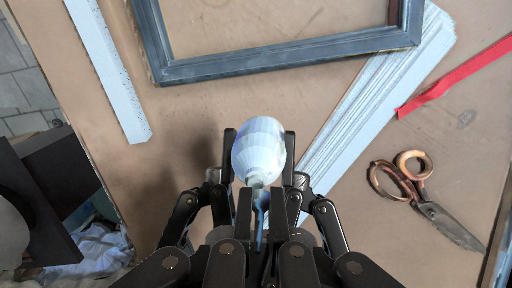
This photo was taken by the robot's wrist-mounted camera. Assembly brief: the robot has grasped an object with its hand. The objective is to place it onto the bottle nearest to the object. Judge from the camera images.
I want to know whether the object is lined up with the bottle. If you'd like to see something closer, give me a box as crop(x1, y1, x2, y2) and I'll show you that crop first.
crop(210, 160, 320, 270)
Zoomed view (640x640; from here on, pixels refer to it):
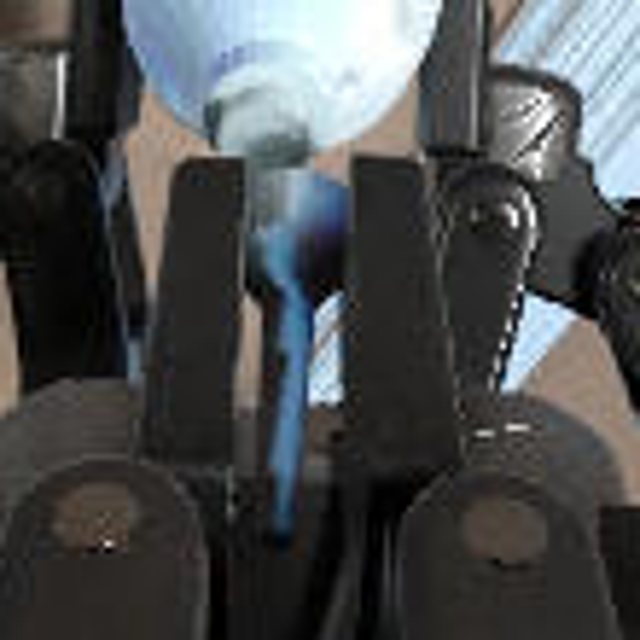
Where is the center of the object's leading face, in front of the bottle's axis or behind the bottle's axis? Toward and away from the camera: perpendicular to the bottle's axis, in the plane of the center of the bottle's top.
Behind
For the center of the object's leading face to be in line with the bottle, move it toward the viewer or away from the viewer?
Toward
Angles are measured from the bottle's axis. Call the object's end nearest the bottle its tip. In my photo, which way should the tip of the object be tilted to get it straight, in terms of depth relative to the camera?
Away from the camera
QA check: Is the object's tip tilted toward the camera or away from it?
The tip is tilted 11° toward the camera.
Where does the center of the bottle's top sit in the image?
[264, 143]
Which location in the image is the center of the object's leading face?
[293, 217]
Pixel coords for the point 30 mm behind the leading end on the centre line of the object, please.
[273, 518]
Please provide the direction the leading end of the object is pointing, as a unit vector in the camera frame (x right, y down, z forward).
[0.07, -0.58, 0.81]
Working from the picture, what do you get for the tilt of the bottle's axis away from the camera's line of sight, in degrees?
34°
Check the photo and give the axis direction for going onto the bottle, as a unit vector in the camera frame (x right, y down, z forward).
[0.06, -0.41, 0.91]
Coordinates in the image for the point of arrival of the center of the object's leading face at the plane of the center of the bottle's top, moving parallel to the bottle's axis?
[297, 174]
